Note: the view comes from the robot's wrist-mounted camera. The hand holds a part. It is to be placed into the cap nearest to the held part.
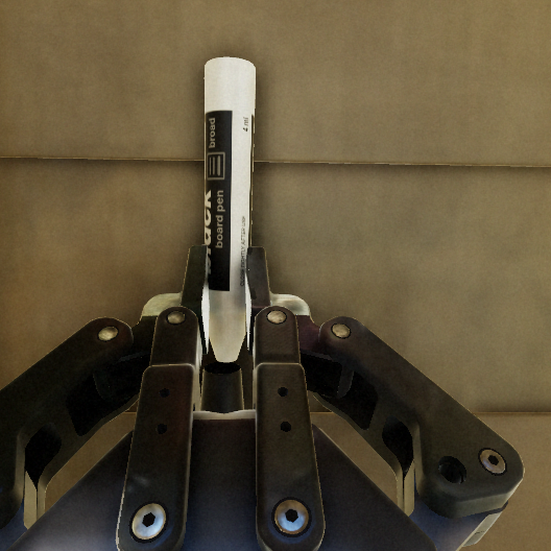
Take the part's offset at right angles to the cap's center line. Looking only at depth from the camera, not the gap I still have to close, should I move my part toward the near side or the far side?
Toward the far side.
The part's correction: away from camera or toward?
Away from the camera.
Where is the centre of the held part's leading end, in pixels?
(226, 358)
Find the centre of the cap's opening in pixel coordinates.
(222, 368)
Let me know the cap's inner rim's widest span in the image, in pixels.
36 px
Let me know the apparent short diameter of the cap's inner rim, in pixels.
12 px
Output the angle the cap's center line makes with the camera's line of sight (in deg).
71°
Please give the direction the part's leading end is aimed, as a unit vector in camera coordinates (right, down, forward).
[-0.02, 0.99, 0.12]
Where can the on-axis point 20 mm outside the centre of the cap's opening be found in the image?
(222, 319)
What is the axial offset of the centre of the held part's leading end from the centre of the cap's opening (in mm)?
4.7 mm
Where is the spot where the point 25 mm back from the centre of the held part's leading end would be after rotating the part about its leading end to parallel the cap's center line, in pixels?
(227, 296)
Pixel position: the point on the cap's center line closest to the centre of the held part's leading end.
(222, 357)
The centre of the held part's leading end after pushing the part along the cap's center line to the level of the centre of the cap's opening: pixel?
(226, 370)
